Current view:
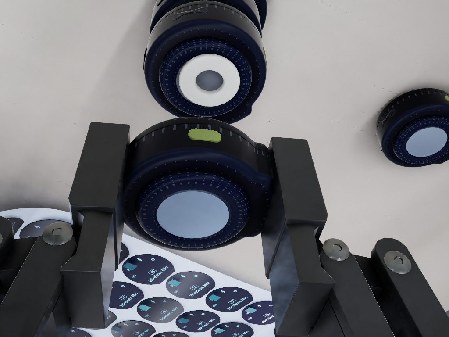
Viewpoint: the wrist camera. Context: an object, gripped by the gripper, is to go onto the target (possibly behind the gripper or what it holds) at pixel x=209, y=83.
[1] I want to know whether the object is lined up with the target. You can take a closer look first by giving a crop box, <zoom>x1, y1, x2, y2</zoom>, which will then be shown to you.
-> <zoom>70, 30, 290, 250</zoom>
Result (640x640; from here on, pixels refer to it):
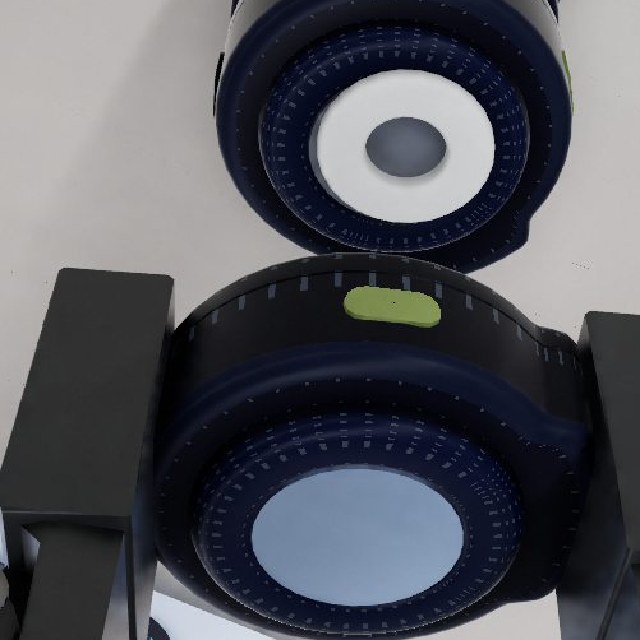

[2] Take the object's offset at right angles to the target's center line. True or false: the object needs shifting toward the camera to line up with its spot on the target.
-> True

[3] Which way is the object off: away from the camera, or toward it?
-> away

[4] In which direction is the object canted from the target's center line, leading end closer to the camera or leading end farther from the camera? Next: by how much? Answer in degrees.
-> 0°

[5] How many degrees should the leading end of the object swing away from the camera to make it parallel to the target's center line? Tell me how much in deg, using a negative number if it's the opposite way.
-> 0

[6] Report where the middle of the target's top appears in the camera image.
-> (406,155)

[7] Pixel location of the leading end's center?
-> (372,410)

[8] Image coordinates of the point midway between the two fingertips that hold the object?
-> (373,416)

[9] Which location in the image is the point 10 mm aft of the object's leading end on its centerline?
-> (372,516)

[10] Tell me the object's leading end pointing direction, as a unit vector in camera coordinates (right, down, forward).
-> [-0.04, -0.70, 0.71]

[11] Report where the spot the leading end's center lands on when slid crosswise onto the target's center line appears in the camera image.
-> (405,348)

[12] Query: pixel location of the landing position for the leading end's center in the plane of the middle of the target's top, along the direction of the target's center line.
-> (377,216)
